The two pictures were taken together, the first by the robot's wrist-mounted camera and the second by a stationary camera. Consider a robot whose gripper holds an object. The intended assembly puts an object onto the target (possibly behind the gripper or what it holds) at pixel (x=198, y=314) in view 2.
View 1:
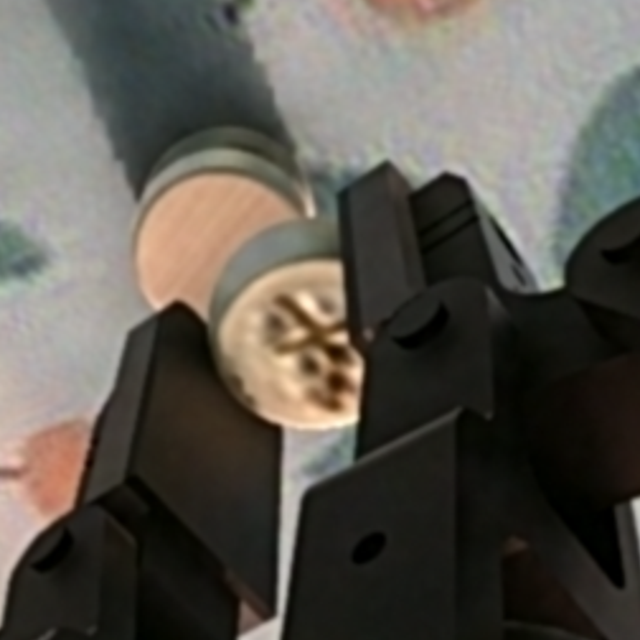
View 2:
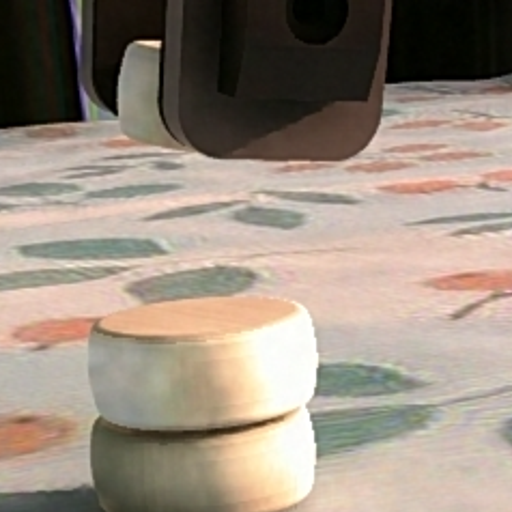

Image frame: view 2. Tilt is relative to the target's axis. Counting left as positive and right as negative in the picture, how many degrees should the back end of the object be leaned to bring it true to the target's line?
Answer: 11°
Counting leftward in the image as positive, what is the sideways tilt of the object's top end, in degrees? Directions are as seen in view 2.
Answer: -11°
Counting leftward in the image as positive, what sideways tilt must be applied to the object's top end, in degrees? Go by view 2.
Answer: 11°
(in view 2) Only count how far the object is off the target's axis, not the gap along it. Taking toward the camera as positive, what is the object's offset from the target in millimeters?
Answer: -11.4 mm
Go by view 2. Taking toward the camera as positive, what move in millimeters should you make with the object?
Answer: 11.4 mm
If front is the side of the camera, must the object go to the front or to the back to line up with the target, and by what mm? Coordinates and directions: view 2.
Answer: To the front, 11.4 mm.
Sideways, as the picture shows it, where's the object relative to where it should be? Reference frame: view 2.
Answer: Too far right
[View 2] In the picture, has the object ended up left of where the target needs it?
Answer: No
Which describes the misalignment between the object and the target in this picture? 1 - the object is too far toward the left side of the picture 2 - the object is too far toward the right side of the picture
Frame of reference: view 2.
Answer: 2
